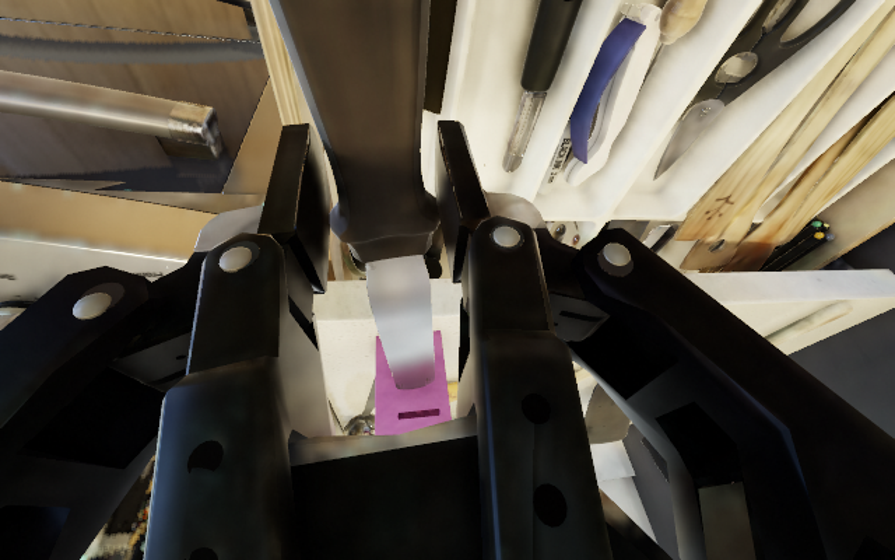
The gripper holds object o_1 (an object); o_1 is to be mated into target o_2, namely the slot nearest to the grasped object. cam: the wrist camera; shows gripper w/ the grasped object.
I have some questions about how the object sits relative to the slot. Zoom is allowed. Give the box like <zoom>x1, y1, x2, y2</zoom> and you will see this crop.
<zoom>370, 320, 510, 460</zoom>
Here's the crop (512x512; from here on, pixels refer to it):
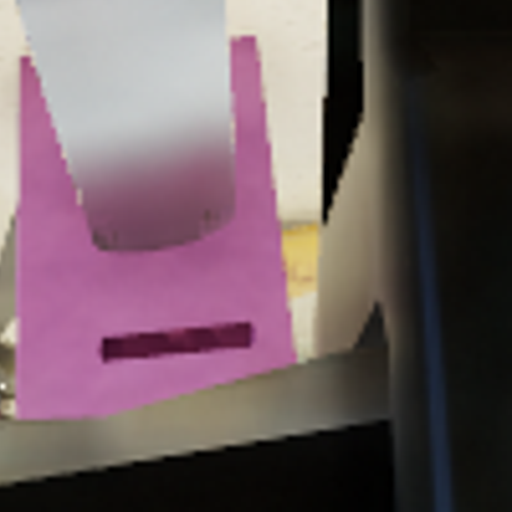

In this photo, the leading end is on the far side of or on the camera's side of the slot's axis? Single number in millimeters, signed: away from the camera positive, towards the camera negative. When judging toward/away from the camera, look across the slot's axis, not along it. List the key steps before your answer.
Leading end at (166, 246), slot at (177, 341)
Gap along the axis ≈ 19.8 mm
Pushed straight in, it lands at (168, 277)
Its miss has a component of 64.7 px away from the camera
Scale that way ≈ 4.97 px/mm
Offset = 64.7 / 4.97 = 13.0 mm
Answer: 13.0

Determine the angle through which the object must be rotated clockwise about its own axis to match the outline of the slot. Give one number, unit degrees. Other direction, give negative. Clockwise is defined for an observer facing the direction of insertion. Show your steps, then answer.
Across its leading end, its midline runs from (132, 253) to (200, 239)
Matched to the slot, that would run from (132, 249) to (200, 242)
So it's rolled about 6° counterclockwise
Answer: 6

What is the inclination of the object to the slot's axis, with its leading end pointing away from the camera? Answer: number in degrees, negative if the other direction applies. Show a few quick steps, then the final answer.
Leading end at (166, 246)
50 mm back along its center line: (153, 144)
If it were straight, that would be at (160, 145)
The difference has a component of 1.0 px away from the camera
At about 5.8 px/mm, that's 1.0 / 5.8 = 0.2 mm
Its rear end leans asin(0.2 / 50) = 0° that way
Answer: 0

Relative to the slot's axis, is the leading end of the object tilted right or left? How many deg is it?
Right, 1°

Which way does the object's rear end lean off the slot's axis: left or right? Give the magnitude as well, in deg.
Left, 1°
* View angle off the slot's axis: 14°
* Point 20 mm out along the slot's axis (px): (176, 313)
